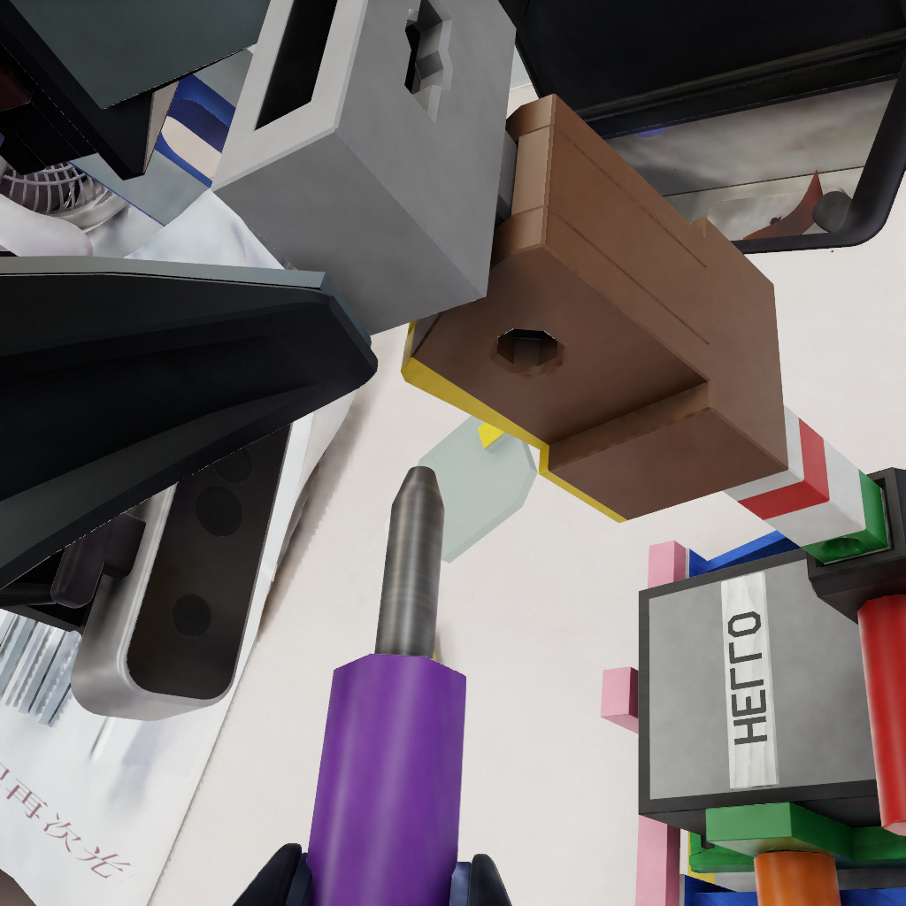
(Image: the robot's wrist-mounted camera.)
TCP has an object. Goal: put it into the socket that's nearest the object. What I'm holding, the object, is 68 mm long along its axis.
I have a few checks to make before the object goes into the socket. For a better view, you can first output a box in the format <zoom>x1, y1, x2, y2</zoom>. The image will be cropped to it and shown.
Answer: <zoom>190, 230, 660, 700</zoom>
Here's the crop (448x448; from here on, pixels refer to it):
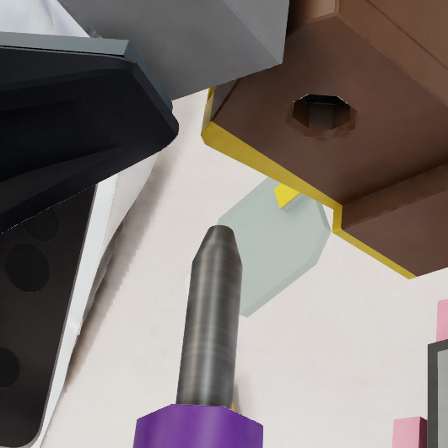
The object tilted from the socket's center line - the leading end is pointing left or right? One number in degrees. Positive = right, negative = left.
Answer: -2
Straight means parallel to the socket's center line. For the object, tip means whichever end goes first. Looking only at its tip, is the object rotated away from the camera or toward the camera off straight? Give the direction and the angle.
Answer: Away from the camera, 7°
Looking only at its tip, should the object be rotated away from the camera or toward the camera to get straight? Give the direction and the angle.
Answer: Toward the camera, 7°
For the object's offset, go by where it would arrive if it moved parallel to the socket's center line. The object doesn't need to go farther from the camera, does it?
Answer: No, it doesn't.
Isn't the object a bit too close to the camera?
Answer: No
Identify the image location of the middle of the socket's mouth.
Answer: (320,116)
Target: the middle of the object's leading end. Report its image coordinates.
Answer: (220,231)
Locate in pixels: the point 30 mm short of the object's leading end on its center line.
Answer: (201,431)
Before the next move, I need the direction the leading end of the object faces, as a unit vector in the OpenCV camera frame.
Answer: [0.06, -0.79, 0.60]
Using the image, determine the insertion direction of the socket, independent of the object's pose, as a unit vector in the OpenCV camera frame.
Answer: [0.10, -0.86, 0.51]
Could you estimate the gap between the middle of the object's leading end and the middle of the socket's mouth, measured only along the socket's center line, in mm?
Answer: 8.1 mm
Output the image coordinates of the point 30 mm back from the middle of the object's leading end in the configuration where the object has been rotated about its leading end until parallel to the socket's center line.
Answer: (192,440)
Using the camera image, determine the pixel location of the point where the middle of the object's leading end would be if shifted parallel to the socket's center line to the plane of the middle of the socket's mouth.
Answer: (227,182)
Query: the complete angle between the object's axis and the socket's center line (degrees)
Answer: 7 degrees
